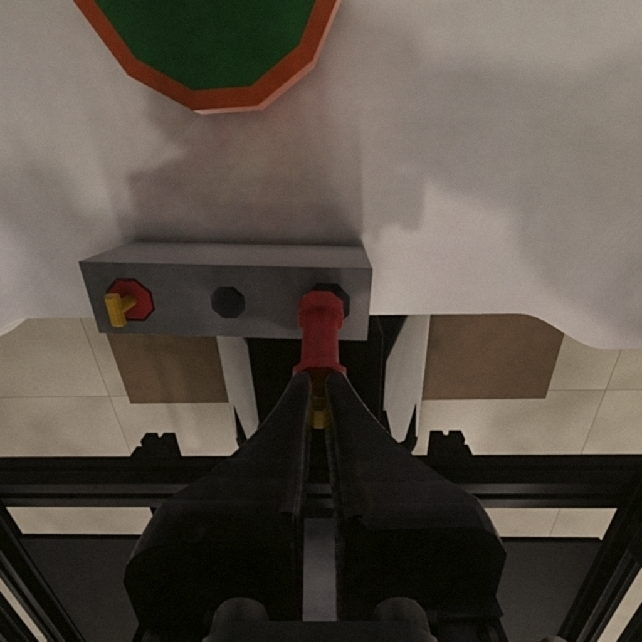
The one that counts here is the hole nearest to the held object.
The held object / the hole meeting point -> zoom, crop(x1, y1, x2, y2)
crop(180, 200, 410, 430)
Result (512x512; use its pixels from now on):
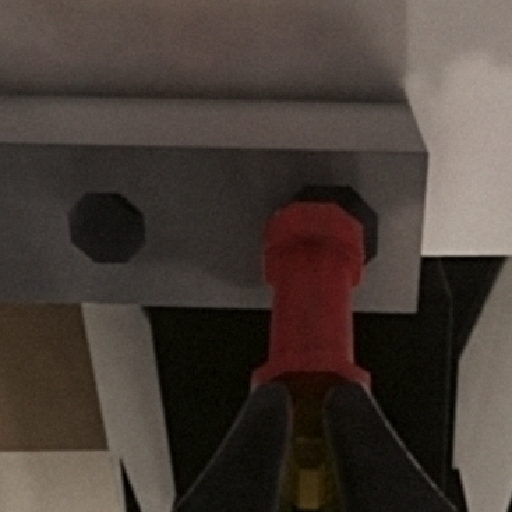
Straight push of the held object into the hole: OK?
No. Swing the held object's tail end 2° left and 21° closer to the camera, pivoting on its leading end. Shift the held object 0.3 cm right and 0.2 cm farther from the camera. Then guide it straight in.
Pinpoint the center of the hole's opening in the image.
(326, 234)
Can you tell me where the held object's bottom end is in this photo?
(313, 235)
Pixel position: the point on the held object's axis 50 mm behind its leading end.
(309, 461)
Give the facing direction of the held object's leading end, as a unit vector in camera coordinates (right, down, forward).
[0.01, -0.72, 0.69]
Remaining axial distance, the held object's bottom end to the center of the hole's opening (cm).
0.6 cm
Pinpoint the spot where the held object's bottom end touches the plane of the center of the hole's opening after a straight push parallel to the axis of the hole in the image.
(314, 224)
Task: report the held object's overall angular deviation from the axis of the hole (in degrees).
22°
